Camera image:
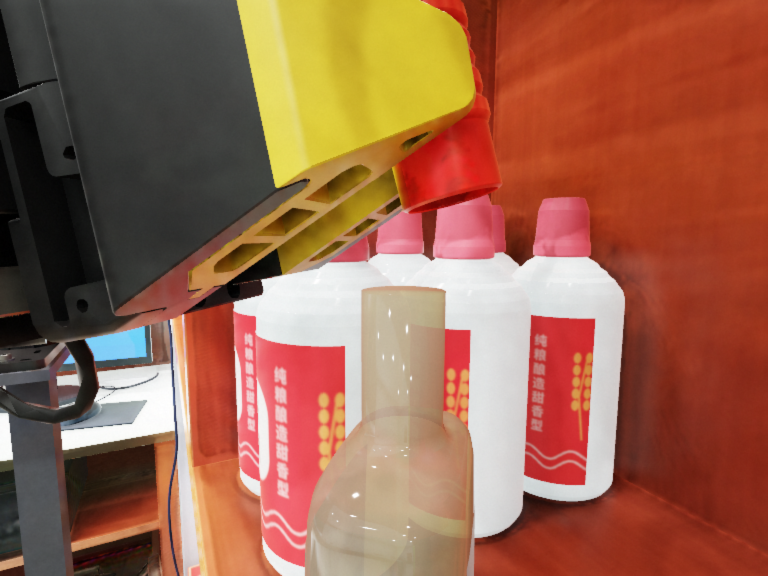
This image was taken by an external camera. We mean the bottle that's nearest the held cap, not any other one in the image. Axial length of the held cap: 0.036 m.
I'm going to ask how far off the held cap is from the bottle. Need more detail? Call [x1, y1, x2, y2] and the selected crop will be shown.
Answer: [260, 90, 590, 420]
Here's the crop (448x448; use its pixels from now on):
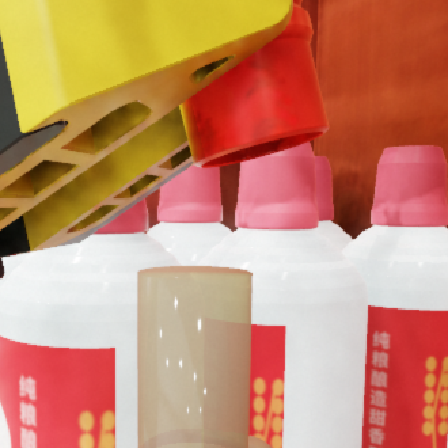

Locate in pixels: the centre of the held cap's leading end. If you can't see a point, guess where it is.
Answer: (261, 150)

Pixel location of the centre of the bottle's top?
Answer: (194, 272)

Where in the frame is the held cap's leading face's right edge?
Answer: (329, 132)

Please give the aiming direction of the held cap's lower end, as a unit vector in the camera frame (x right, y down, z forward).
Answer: [0.25, 0.97, 0.05]

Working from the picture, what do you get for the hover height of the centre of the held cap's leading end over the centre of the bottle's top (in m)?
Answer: 0.0190 m

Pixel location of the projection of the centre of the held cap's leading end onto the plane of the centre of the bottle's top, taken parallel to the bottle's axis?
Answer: (258, 274)

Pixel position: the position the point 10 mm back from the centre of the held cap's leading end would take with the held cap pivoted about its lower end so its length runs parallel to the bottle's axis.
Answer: (262, 83)

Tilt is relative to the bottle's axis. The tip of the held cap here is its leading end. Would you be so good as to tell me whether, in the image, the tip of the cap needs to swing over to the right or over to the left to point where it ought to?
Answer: It needs to swing 15° over to the left.

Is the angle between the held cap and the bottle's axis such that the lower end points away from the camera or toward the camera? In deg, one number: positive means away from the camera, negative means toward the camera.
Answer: -3

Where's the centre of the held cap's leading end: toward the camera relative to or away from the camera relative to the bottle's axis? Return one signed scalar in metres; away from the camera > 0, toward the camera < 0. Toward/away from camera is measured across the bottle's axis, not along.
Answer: -0.0019
